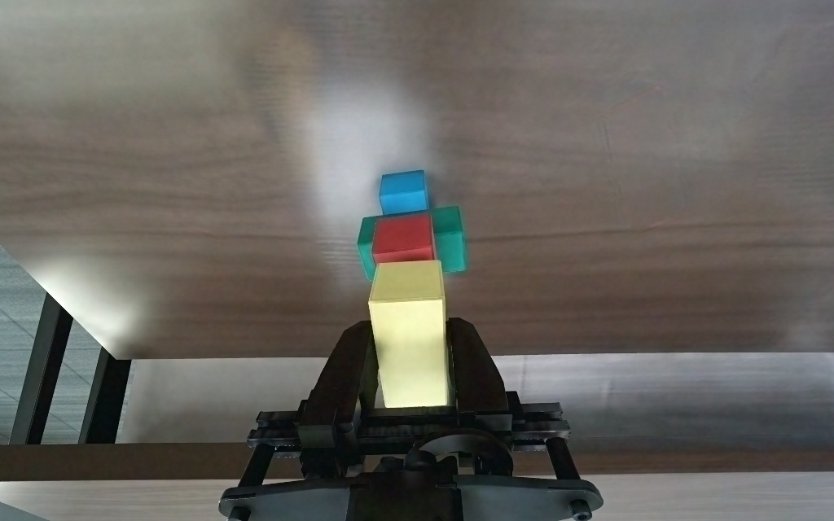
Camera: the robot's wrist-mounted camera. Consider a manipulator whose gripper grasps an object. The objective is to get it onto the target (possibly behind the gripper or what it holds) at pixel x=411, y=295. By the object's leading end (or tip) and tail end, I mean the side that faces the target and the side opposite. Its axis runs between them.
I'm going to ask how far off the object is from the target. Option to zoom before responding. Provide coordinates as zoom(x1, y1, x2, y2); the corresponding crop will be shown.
zoom(310, 170, 540, 400)
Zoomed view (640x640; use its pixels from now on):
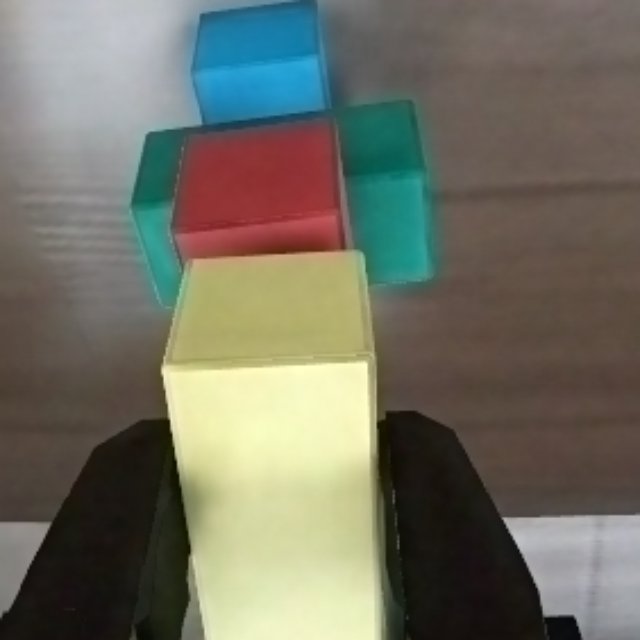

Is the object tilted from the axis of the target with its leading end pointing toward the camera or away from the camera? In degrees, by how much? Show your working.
If it were straight, the object would be seen about 49° from end-on
It's seen about 39° from end-on
Its tail end leans 49 - 39 = 10° toward the camera, so its leading end points away from the camera
So: away, 10 deg

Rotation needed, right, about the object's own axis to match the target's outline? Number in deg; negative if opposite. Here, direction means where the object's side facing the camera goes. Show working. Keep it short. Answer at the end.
Across its leading end, its midline runs from (204, 409) to (367, 402)
Matched to the target, that would run from (205, 415) to (366, 396)
So it's rolled about 5° right
So: -5

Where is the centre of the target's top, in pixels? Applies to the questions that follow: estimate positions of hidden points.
(282, 349)

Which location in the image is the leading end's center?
(285, 405)

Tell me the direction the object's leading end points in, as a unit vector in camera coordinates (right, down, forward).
[-0.01, -0.50, 0.87]

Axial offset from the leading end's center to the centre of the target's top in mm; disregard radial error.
13.5 mm

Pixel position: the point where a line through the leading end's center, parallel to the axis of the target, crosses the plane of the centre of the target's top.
(286, 349)

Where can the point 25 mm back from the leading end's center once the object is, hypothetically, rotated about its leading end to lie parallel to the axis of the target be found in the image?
(284, 531)

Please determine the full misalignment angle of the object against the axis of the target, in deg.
10 deg
